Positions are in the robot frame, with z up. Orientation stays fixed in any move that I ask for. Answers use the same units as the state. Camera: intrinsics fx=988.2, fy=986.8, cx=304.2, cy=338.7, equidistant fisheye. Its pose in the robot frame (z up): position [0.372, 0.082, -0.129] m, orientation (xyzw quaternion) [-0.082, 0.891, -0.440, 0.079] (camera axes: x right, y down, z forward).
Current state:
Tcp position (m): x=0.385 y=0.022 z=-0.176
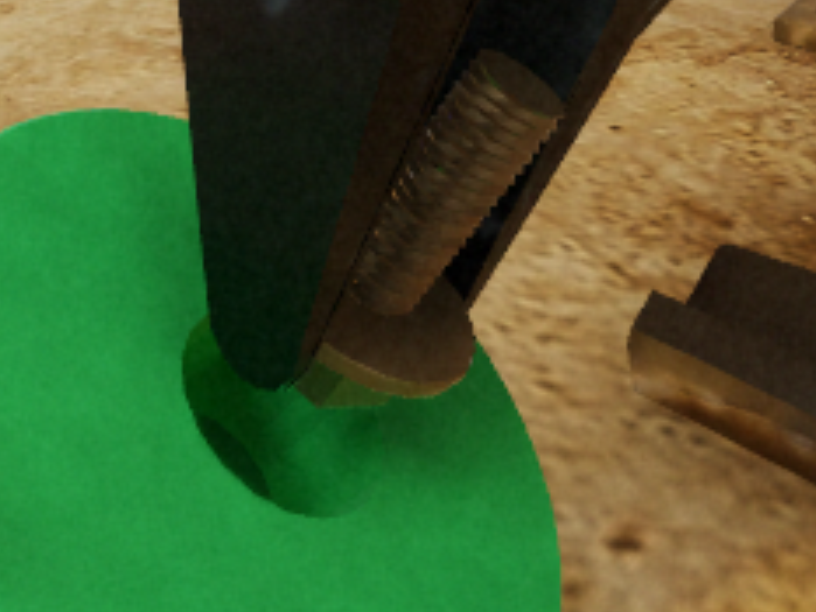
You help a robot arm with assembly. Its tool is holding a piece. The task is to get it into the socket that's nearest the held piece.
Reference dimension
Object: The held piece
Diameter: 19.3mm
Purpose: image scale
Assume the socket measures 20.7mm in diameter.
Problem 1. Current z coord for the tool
-0.176 m
